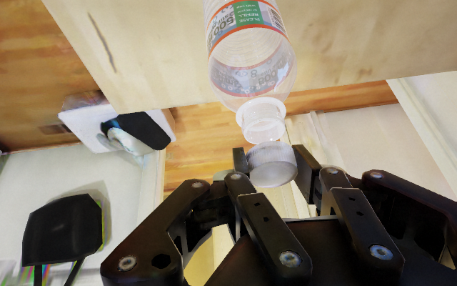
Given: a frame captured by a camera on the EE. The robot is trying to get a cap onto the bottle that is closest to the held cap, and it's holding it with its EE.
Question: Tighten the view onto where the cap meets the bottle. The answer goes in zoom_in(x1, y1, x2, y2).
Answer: zoom_in(210, 100, 310, 200)
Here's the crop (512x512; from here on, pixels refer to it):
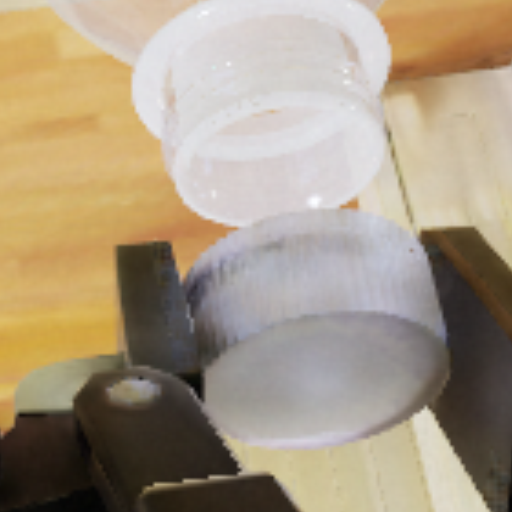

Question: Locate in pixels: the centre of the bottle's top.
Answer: (279, 168)

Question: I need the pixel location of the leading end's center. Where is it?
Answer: (302, 285)

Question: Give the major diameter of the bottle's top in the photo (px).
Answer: 213 px

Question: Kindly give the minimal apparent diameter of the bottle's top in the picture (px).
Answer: 122 px

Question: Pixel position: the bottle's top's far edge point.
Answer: (291, 225)

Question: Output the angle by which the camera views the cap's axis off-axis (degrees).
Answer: 54°

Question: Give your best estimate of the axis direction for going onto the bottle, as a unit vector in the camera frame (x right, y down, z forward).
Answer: [-0.08, -0.82, 0.57]

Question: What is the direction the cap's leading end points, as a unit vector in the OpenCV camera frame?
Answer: [-0.07, -0.77, 0.64]

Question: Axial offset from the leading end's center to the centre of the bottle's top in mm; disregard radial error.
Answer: 9.3 mm

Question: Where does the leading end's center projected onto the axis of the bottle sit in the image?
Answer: (292, 232)

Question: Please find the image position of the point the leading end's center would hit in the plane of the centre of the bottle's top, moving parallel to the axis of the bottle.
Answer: (289, 223)

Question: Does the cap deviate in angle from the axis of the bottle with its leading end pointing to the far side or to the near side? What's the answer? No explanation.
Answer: far side

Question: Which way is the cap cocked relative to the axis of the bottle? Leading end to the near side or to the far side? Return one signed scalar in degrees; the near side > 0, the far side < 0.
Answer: -5

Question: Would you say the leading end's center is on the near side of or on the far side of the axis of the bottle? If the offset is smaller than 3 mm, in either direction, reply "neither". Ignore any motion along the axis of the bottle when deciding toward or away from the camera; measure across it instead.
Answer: far side

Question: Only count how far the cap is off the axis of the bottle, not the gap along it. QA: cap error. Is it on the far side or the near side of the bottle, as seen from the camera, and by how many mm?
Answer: Far side, 12.0 mm
